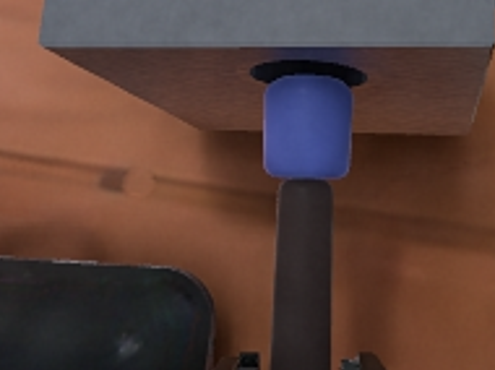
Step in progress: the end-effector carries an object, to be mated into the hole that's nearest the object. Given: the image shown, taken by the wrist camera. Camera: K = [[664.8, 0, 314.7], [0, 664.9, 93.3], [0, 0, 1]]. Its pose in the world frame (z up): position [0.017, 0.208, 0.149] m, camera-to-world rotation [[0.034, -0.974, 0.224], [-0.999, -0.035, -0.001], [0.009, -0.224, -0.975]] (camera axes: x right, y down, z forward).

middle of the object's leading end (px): (309, 79)
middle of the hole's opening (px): (308, 76)
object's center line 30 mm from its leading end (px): (302, 288)
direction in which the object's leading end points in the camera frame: [0.03, -0.99, 0.15]
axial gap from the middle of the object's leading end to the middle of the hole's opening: 0.3 mm
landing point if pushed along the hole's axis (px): (309, 77)
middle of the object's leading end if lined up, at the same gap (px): (308, 78)

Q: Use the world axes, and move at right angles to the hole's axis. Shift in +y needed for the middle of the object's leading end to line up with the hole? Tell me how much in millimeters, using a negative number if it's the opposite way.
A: 0.2

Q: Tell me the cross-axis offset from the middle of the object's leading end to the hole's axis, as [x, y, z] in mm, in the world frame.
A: [0.0, 0.2, 0.5]

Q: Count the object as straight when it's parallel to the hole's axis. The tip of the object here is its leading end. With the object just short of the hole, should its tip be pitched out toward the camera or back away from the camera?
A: Back away from the camera

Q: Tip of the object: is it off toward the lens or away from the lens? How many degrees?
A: Toward the lens, 4.6°

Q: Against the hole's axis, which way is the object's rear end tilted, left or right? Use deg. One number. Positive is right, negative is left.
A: 1.3

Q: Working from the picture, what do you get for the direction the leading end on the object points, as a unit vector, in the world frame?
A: [1.00, 0.00, 0.08]

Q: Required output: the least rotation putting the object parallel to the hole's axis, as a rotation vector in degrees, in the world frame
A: [0, 5, -1]
